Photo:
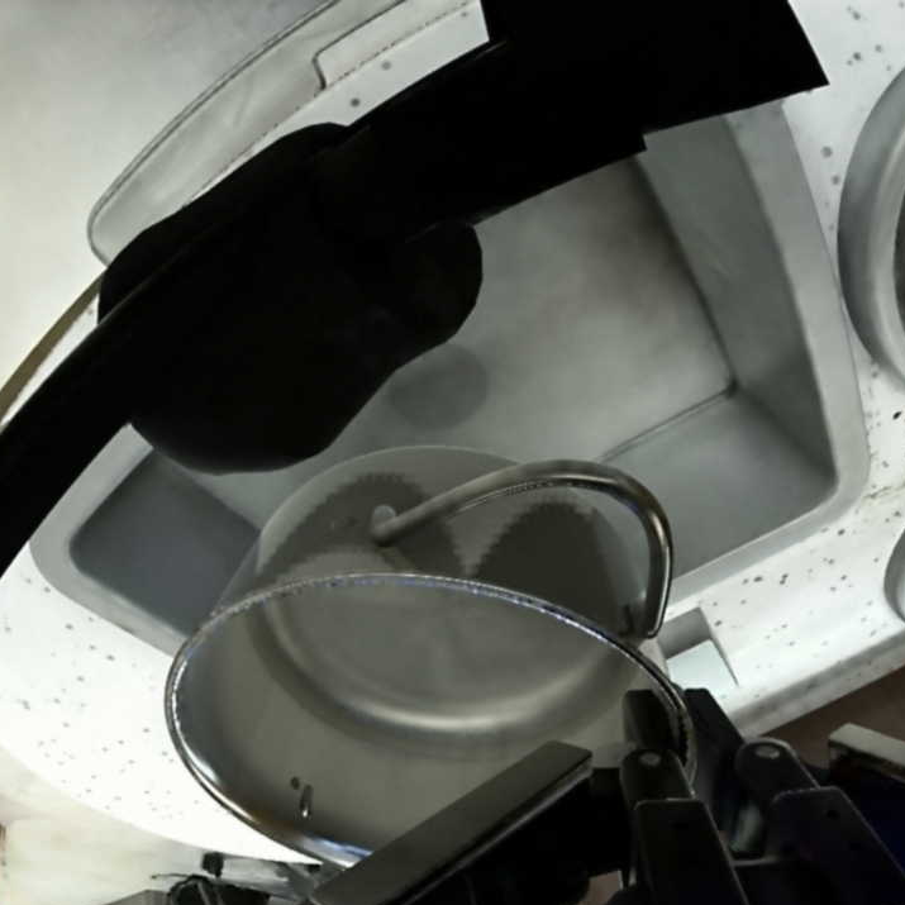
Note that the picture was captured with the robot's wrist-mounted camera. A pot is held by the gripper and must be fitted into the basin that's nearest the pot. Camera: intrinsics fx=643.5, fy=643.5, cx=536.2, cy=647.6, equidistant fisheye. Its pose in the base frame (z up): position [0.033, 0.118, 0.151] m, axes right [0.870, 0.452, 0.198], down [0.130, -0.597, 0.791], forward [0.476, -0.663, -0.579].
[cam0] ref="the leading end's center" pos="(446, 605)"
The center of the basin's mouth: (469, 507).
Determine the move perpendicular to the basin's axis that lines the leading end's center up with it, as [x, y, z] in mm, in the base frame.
[1.5, 21.6, 0.0]
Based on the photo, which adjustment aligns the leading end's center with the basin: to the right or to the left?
Right
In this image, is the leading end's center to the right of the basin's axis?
No
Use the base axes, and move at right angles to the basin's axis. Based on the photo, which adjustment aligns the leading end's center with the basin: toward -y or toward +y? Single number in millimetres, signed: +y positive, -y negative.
21.6
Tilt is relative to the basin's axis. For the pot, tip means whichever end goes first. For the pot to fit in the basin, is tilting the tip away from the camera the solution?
No
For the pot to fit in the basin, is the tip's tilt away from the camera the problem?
Yes
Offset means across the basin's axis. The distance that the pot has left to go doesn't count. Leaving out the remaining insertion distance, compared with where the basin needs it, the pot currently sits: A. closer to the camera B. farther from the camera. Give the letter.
B
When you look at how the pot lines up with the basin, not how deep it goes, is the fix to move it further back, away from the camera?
No
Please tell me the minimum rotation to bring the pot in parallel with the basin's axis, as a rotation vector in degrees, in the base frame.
[2, 13, 0]
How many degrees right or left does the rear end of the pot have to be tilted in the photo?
11° right.
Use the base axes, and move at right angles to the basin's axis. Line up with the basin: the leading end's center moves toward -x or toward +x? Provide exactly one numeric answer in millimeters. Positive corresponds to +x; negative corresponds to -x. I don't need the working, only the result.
1.5
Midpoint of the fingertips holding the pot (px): (666, 719)
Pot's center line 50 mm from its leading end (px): (428, 742)
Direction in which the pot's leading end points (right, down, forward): [0.00, -0.72, 0.69]
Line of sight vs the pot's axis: 43°
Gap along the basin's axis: 21.7 mm
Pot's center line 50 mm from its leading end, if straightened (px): (469, 752)
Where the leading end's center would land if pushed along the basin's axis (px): (439, 555)
